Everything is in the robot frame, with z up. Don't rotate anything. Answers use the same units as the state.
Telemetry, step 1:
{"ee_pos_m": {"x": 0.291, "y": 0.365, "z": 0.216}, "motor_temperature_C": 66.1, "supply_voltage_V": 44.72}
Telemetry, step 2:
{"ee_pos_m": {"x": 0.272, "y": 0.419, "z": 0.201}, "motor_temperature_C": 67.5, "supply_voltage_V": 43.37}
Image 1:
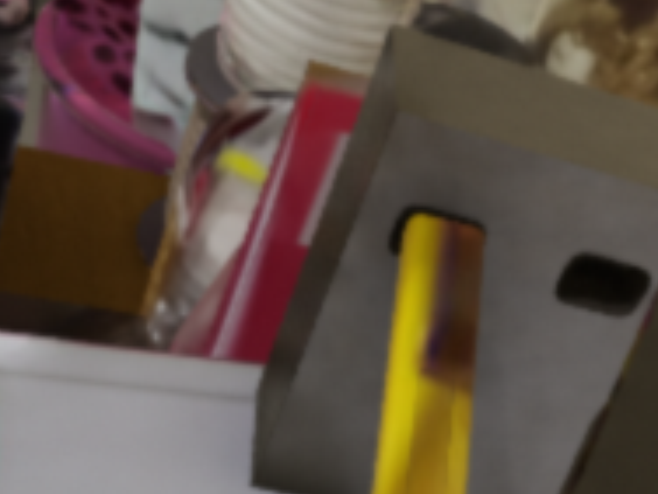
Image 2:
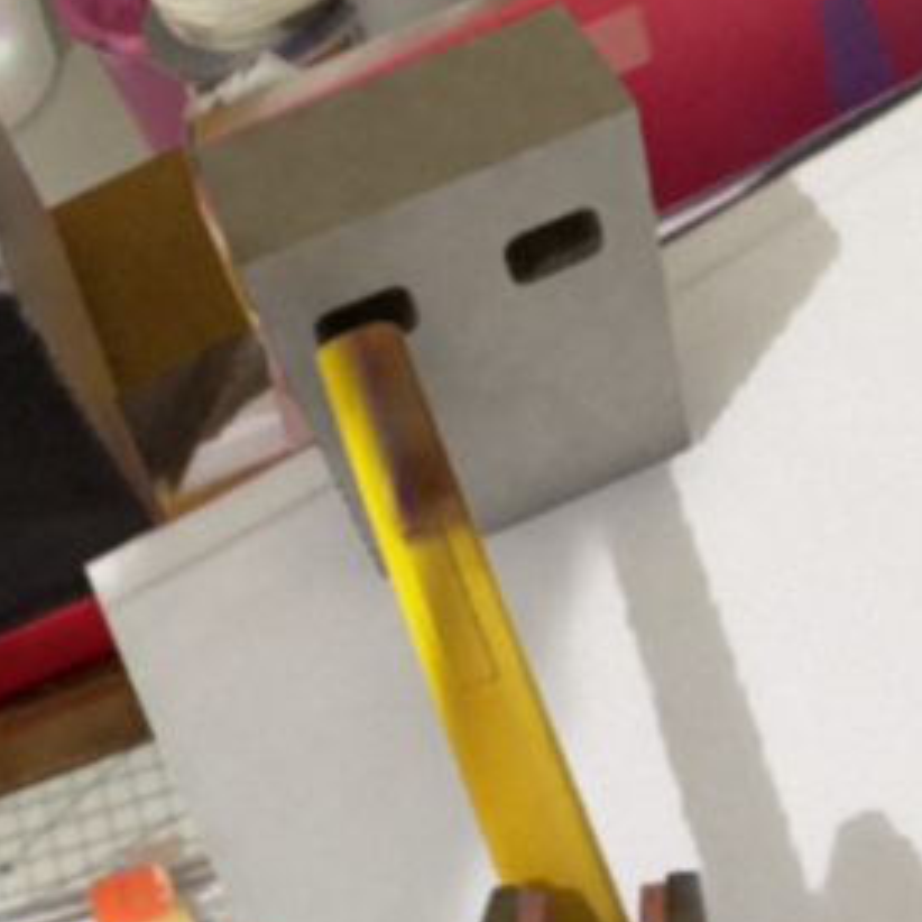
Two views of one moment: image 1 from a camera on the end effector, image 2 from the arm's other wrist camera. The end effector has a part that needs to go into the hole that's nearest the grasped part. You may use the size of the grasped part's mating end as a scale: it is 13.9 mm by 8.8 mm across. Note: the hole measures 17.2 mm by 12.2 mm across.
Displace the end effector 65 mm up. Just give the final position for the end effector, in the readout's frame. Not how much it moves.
{"x": 0.272, "y": 0.419, "z": 0.266}
